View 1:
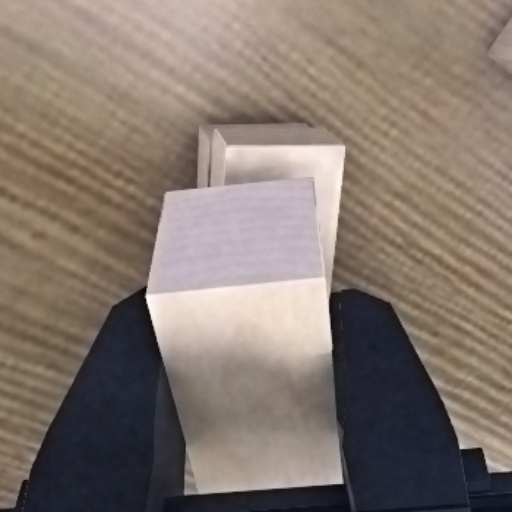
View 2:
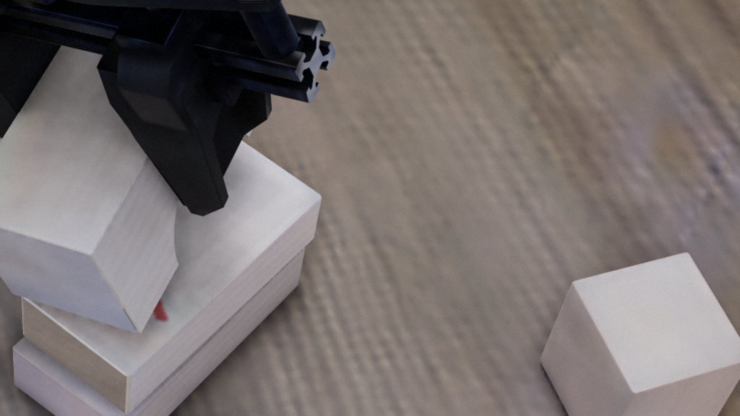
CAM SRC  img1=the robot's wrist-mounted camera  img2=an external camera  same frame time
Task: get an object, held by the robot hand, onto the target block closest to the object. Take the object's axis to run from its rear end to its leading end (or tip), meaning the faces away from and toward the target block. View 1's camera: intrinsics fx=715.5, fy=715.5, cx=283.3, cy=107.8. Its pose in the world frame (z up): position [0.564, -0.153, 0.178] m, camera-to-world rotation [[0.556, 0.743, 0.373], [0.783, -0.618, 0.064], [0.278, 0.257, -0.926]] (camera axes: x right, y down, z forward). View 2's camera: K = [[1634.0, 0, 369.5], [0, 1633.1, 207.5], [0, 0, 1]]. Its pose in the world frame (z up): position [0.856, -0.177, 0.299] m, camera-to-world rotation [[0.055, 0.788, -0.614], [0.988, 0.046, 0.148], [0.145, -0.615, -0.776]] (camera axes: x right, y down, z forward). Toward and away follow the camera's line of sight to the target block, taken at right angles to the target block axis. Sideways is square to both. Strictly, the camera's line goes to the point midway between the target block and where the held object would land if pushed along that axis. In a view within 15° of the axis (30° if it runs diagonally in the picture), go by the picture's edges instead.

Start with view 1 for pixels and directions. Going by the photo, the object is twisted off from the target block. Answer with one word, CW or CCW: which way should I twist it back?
CW
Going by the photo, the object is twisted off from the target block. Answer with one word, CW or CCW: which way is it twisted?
CCW
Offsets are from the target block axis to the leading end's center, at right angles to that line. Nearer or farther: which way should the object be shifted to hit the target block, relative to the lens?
Farther
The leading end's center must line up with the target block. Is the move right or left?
right
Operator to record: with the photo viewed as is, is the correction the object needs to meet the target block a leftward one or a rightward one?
Rightward
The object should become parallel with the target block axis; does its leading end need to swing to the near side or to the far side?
far side
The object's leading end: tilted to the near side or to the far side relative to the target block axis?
near side
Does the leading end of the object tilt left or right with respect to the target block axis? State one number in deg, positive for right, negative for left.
+19
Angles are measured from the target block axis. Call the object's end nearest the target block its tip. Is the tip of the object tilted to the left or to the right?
The tip is tilted to the right.
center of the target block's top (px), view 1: (277, 268)
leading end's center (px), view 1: (257, 297)
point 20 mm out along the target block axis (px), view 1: (303, 312)
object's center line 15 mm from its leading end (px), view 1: (257, 352)
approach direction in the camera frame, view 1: [-0.28, -0.26, 0.93]
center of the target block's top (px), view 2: (177, 241)
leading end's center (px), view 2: (149, 185)
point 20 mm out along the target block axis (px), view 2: (183, 180)
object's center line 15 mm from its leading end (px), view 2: (126, 142)
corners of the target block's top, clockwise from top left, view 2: (17, 292), (219, 122), (325, 195), (129, 378)
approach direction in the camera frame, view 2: [-0.14, 0.61, 0.78]
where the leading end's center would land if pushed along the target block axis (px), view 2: (147, 222)
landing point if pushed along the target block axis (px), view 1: (245, 272)
